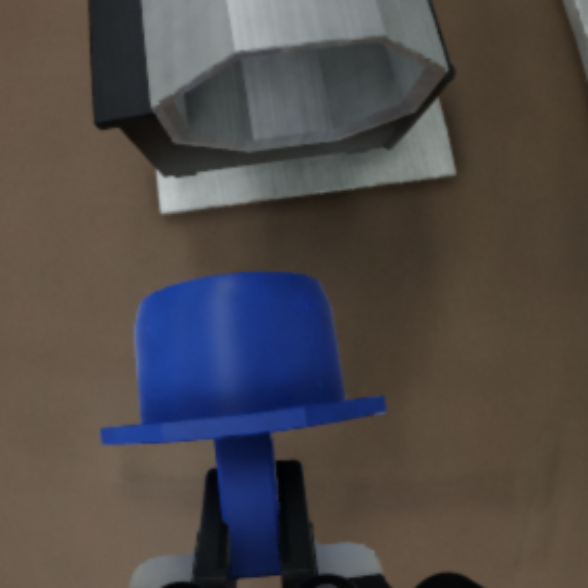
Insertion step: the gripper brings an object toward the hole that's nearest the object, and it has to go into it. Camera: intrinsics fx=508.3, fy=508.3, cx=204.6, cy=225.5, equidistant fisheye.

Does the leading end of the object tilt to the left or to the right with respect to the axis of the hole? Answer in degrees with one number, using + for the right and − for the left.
-1

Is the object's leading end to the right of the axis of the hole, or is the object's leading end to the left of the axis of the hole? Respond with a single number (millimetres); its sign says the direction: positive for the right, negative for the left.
-22

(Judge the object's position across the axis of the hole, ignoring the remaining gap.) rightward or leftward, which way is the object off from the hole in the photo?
leftward

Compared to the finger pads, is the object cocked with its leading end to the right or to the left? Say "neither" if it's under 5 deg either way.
neither

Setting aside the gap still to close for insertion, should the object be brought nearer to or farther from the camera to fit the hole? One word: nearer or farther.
nearer

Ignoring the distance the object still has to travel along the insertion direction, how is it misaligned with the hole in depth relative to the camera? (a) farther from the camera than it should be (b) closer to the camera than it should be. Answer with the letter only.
a

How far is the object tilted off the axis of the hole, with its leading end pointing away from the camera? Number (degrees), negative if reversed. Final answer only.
+15

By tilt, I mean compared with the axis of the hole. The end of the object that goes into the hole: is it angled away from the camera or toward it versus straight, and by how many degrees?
Away from the camera, 15°

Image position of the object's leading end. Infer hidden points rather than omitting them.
[230, 300]

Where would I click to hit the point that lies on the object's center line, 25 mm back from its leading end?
[242, 400]

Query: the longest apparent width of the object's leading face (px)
186

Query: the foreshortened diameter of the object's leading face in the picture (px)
47

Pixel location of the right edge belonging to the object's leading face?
[322, 286]

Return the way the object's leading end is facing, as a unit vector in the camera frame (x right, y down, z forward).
[-0.10, -0.91, 0.39]

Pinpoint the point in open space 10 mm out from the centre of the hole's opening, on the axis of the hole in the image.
[309, 153]

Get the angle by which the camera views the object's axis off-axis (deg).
76

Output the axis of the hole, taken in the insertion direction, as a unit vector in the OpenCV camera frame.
[-0.12, -0.98, 0.14]

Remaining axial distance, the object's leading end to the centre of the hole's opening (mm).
37 mm

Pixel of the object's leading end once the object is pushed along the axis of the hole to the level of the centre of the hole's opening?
[212, 154]

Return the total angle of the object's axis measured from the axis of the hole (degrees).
15
